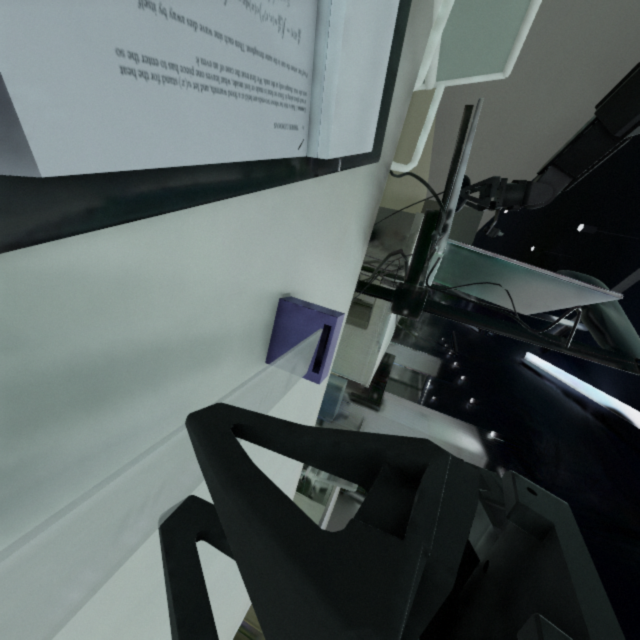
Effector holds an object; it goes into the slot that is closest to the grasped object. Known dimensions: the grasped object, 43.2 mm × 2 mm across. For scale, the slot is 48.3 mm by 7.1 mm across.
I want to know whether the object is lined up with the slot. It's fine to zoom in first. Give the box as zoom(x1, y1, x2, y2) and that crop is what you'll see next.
zoom(210, 260, 370, 420)
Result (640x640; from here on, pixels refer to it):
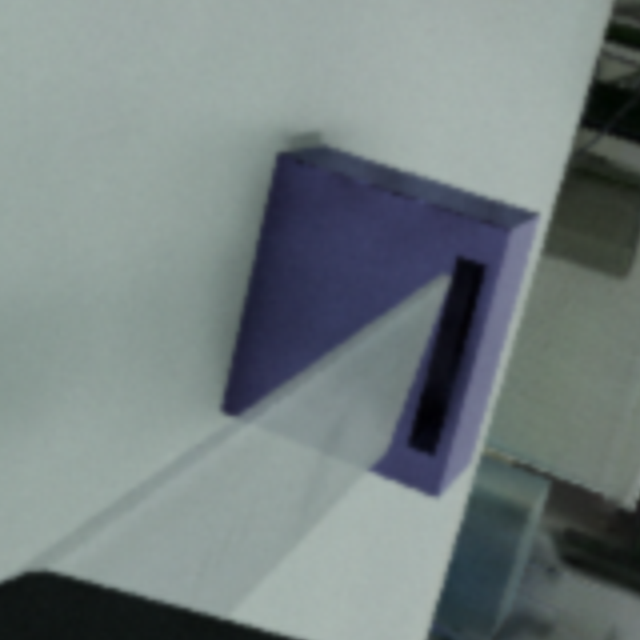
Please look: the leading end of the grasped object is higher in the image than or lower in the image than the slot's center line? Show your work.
Leading end at (414, 364), slot at (446, 358)
Gap along the axis ≈ 17.0 mm
Pushed straight in, it lands at (439, 346)
Its miss has a component of 11.5 px up in the image
Scale that way ≈ 4.2 px/mm
Offset = 11.5 / 4.2 = 2.7 mm
=> higher
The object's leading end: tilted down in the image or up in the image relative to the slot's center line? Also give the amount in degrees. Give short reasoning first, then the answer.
Leading end at (414, 364)
50 mm back along its center line: (328, 440)
If it were straight, that would be at (316, 434)
The difference has a component of 4.9 px down in the image
At about 5.44 px/mm, that's 4.9 / 5.44 = 0.9 mm
Its back end leans asin(0.9 / 50) = 1° that way, so its leading end points up in the image
=> up, 1°
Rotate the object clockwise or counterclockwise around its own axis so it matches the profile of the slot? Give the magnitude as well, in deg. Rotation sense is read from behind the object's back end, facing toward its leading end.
counterclockwise, 6°
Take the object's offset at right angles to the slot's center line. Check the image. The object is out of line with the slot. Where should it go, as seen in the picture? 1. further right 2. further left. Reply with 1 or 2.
1
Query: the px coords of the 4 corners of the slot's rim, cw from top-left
(457, 255), (486, 265), (434, 457), (407, 446)
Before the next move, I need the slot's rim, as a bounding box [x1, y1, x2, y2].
[407, 255, 486, 457]
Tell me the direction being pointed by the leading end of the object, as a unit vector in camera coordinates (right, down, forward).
[0.28, -0.17, 0.95]
